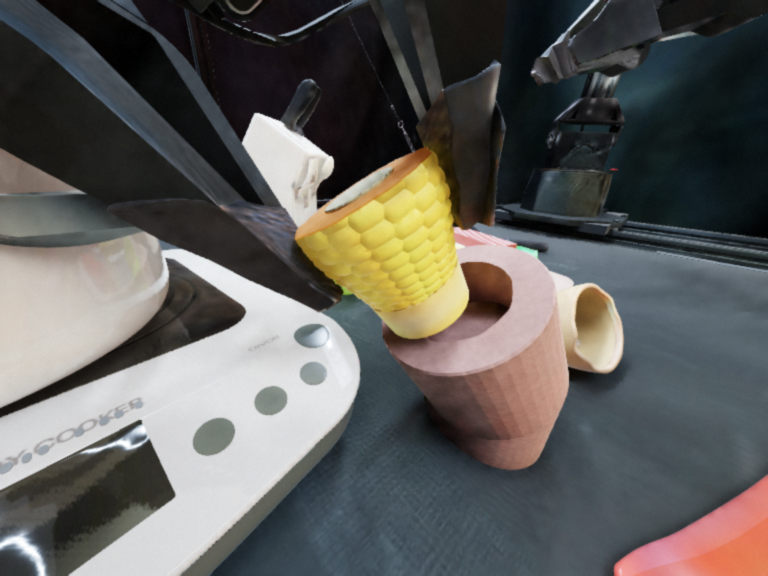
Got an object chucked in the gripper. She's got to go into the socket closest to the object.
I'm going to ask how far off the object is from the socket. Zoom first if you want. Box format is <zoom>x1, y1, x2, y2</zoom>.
<zoom>310, 90, 640, 420</zoom>
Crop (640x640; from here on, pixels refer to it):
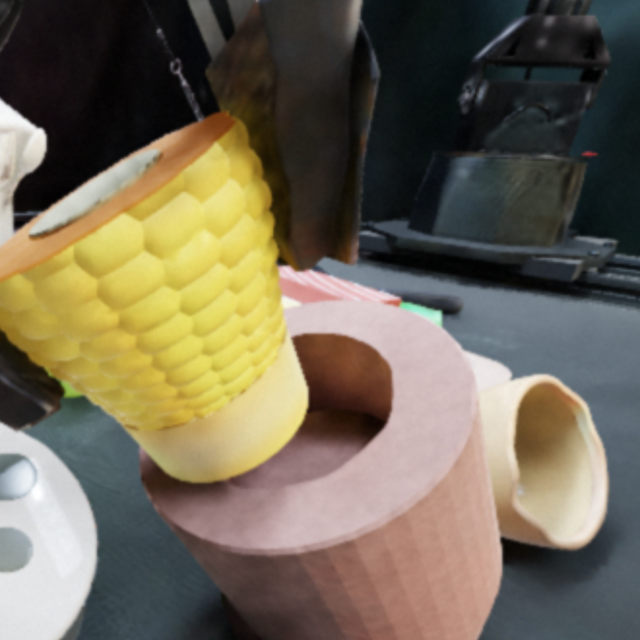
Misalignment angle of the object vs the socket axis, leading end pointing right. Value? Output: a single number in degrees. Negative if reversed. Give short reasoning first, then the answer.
Leading end at (228, 420)
30 mm back along its center line: (132, 258)
If it were straight, that would be at (138, 263)
The difference has a component of 5.5 px left
At about 7.82 px/mm, that's 5.5 / 7.82 = 0.7 mm
Its tail end leans asin(0.7 / 30) = 1° that way, so its leading end points right
Answer: 1
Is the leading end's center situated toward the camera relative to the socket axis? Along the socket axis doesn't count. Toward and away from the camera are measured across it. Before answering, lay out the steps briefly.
Leading end at (228, 420), socket at (281, 402)
Gap along the axis ≈ 2.3 mm
Pushed straight in, it lands at (233, 429)
Its miss has a component of 3.5 px toward the camera
Scale that way ≈ 4.28 px/mm
Offset = 3.5 / 4.28 = 0.8 mm
Answer: Yes
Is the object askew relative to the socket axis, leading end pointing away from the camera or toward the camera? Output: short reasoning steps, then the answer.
Leading end at (228, 420)
30 mm back along its center line: (132, 258)
If it were straight, that would be at (138, 263)
The difference has a component of 8.3 px away from the camera
At about 2.91 px/mm, that's 8.3 / 2.91 = 2.9 mm
Its tail end leans asin(2.9 / 30) = 6° that way, so its leading end points toward the camera
Answer: Toward
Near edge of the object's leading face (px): (250, 473)
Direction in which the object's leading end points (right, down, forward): [0.50, 0.74, 0.46]
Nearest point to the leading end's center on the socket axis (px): (276, 392)
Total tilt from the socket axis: 6°
